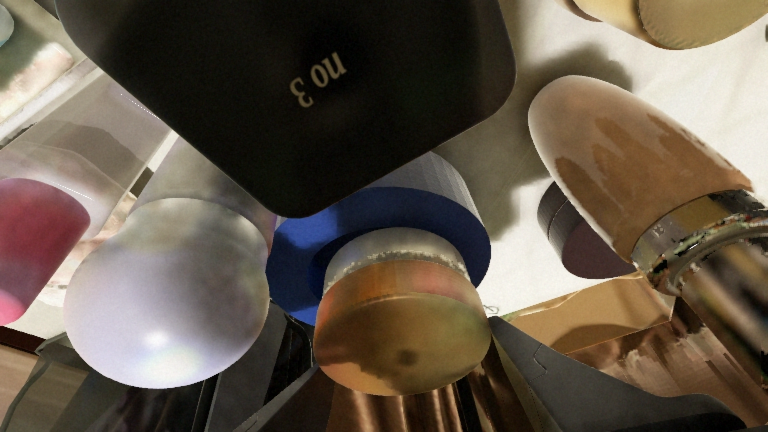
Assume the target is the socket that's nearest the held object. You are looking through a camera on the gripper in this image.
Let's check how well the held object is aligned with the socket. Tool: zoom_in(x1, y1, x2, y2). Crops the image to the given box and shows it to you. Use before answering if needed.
zoom_in(230, 100, 550, 420)
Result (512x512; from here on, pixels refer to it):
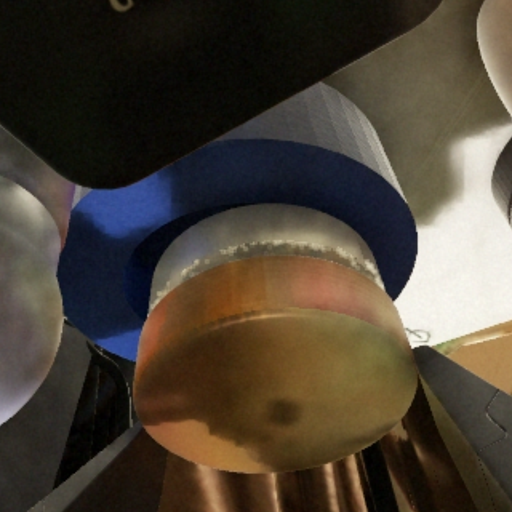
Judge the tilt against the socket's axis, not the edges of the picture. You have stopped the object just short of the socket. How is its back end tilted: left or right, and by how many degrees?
Left, 2°
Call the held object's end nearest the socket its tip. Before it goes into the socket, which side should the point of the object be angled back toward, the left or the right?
It should be angled back toward the left.
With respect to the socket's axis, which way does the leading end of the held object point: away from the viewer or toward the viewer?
away
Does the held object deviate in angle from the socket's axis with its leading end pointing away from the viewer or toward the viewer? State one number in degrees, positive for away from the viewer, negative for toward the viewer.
7
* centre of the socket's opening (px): (237, 283)
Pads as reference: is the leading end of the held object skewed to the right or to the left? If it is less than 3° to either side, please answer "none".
none
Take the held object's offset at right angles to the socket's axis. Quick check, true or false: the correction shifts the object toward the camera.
False
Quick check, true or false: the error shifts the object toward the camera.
True
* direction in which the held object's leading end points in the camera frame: [-0.05, -0.59, 0.81]
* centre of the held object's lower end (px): (265, 289)
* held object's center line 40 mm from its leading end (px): (277, 410)
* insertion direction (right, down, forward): [-0.10, -0.68, 0.73]
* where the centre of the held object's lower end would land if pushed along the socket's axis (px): (262, 271)
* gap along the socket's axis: 7 mm
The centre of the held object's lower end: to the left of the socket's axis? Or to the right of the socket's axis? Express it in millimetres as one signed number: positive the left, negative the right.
-8
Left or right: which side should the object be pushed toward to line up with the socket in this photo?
left
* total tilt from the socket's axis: 7°
